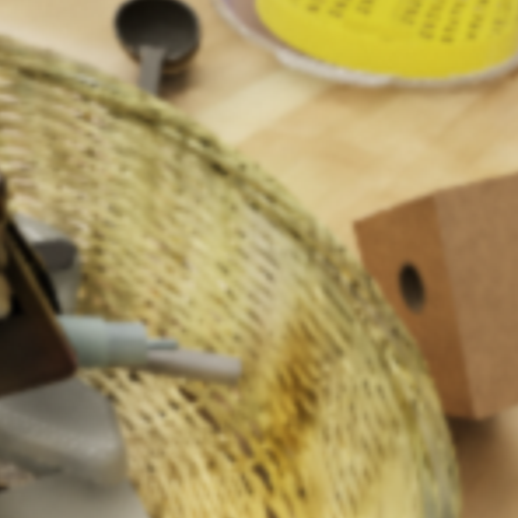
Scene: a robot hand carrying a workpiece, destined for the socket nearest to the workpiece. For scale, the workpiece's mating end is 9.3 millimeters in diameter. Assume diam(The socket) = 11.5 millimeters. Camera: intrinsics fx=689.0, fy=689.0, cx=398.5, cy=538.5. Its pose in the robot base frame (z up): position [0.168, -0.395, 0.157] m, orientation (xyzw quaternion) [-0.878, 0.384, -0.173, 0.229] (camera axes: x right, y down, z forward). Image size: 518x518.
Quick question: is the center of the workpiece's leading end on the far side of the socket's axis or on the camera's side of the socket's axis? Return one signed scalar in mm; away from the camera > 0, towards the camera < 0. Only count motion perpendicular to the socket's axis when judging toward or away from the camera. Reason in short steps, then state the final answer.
Leading end at (179, 344), socket at (411, 288)
Gap along the axis ≈ 59.6 mm
Pushed straight in, it lands at (393, 286)
Its miss has a component of 17.1 px away from the camera
Scale that way ≈ 1.8 px/mm
Offset = 17.1 / 1.8 = 9.5 mm
Final answer: 9.5
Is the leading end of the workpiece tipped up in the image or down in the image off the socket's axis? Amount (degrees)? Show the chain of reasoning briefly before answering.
Leading end at (179, 344)
20 mm back along its center line: (88, 343)
If it were straight, that would be at (94, 367)
The difference has a component of 25.4 px up in the image
At about 4.75 px/mm, that's 25.4 / 4.75 = 5.3 mm
Its back end leans asin(5.3 / 20) = 15° that way, so its leading end points down in the image
Final answer: 15° down
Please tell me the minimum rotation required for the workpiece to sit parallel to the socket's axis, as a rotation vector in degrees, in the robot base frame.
[-4, -13, 8]
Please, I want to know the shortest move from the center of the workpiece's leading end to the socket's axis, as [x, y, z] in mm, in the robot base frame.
[-2.6, -7.6, 5.3]
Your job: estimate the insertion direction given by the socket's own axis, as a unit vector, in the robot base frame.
[0.95, -0.32, 0.00]
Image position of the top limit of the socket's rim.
(406, 264)
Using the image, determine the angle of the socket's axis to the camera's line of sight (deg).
61
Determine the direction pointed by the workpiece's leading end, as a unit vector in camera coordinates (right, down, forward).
[0.87, -0.12, 0.48]
